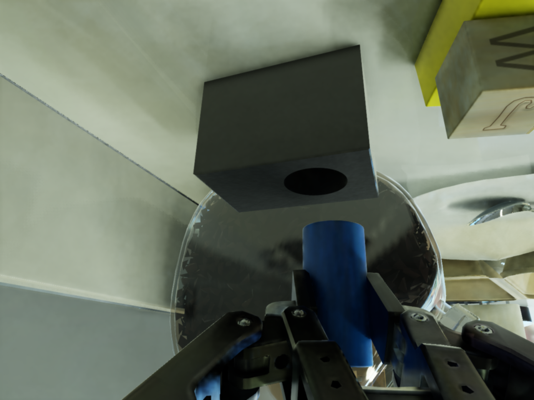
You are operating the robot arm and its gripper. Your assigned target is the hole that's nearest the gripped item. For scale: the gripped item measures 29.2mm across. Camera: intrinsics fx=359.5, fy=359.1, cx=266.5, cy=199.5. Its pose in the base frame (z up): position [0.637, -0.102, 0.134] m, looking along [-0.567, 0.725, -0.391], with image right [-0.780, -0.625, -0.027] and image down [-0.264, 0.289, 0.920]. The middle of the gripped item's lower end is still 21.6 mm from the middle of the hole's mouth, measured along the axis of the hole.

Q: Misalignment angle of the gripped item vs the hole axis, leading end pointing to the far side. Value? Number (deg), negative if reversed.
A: -2
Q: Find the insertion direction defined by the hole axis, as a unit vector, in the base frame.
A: [0.00, 0.00, -1.00]
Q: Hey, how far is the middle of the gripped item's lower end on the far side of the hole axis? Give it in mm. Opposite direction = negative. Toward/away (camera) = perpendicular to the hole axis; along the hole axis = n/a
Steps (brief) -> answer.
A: Leading end at (332, 229), hole at (315, 182)
Gap along the axis ≈ 21.6 mm
Pushed straight in, it lands at (330, 188)
Its miss has a component of 6.6 px to the far side
Scale that way ≈ 0.85 px/mm
Offset = 6.6 / 0.85 = 7.8 mm
So: 7.8
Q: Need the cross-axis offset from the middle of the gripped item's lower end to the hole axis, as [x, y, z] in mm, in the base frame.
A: [10.8, 0.4, 0.0]
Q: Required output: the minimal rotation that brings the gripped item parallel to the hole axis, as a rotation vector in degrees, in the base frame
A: [2, 1, 0]
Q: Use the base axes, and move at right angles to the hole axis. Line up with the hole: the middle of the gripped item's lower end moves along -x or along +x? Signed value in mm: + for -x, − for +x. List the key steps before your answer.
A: Move right ≈ -7.5 mm, along [-0.67, -0.74, 0.00]
Move to the far side ≈ -7.7 mm, along [-0.74, 0.67, 0.00]
x: -7.5 × -0.67 + -7.7 × -0.74 = 10.7 mm
So: -10.7
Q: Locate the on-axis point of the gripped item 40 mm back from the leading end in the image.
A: (335, 315)
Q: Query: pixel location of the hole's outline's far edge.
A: (316, 195)
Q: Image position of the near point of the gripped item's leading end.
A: (333, 219)
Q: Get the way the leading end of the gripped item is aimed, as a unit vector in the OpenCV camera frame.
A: [0.03, -0.93, 0.36]
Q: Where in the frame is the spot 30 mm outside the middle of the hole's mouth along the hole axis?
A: (317, 241)
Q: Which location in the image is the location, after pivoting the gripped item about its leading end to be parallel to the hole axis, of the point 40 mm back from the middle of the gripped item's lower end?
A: (336, 315)
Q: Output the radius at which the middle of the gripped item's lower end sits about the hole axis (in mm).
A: 10.8 mm
